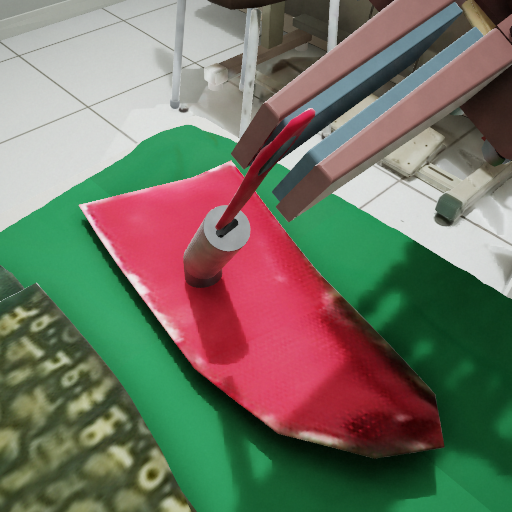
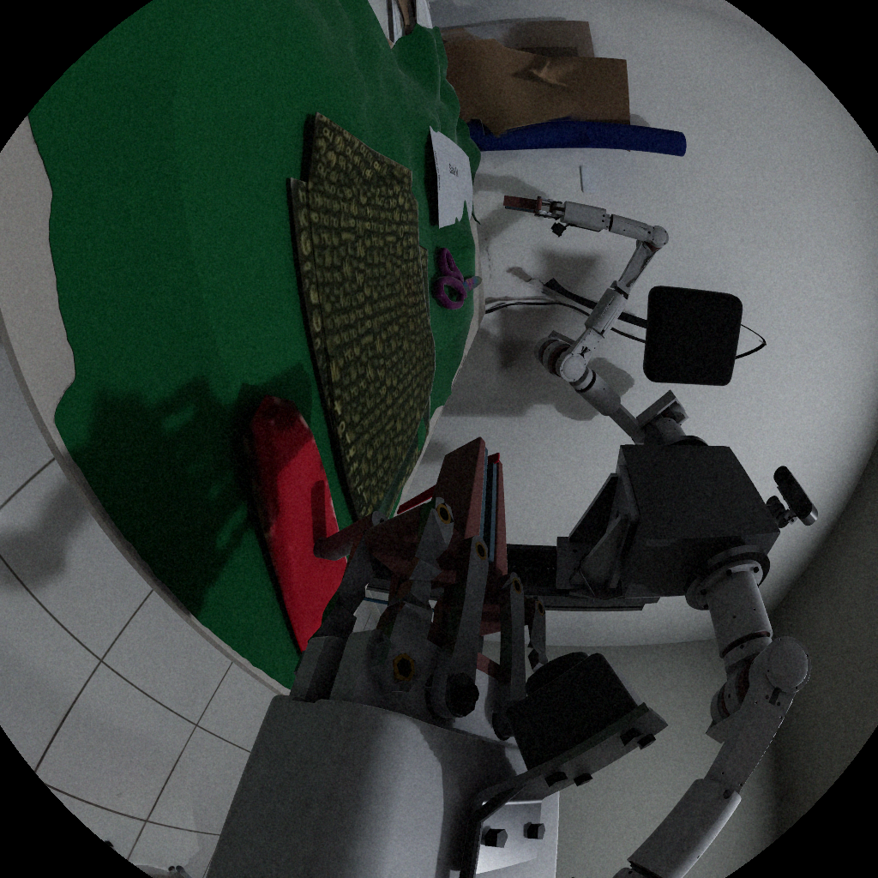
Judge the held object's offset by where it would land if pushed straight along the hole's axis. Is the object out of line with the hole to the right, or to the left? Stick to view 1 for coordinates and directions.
left
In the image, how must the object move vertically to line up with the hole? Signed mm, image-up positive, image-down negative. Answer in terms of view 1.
+2.3 mm
